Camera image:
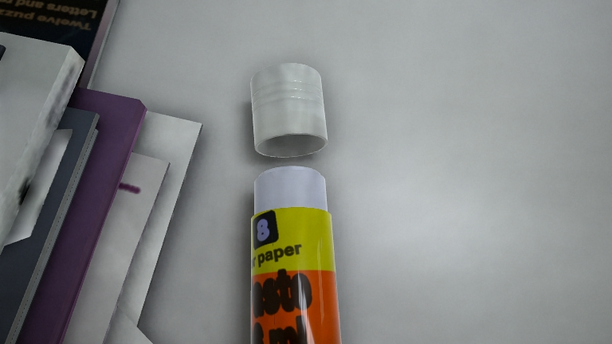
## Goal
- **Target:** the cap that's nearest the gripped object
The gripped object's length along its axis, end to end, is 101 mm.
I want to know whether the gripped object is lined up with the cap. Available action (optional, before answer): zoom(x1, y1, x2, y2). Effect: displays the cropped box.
zoom(120, 14, 450, 344)
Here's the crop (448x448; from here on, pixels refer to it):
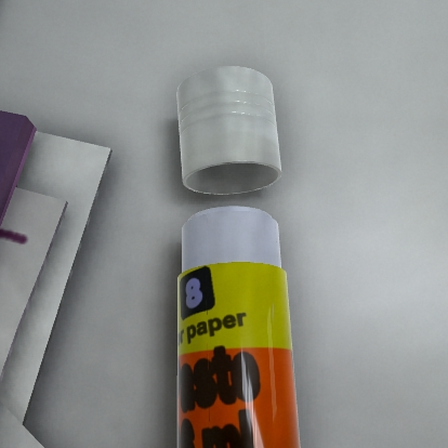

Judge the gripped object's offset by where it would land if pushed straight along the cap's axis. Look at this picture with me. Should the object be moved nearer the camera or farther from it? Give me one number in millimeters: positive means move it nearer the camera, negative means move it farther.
-2.0 mm

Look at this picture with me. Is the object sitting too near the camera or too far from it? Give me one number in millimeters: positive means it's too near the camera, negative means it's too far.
+2.0 mm

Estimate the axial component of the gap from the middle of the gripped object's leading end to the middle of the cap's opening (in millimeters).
13.0

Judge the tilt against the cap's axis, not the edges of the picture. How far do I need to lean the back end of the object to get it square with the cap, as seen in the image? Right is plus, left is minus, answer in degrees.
2°

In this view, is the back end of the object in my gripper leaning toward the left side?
Yes

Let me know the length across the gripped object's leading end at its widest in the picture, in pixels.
87

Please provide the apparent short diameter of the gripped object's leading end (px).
31

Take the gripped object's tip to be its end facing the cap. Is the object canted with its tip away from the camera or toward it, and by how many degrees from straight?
Tip away from the camera, 7°

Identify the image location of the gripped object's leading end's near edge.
(228, 204)

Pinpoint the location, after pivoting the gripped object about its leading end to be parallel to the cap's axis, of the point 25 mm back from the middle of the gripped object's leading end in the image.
(237, 311)

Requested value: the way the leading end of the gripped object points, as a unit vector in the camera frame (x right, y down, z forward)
[-0.05, -0.93, 0.37]

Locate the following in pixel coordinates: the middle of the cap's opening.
(232, 179)

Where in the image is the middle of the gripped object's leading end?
(230, 221)

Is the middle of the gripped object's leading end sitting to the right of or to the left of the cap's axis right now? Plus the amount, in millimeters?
1.8 mm left

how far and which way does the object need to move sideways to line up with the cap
1.8 mm right

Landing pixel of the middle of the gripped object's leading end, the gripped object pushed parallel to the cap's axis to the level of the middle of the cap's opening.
(226, 177)

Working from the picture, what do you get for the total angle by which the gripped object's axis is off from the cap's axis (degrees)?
7
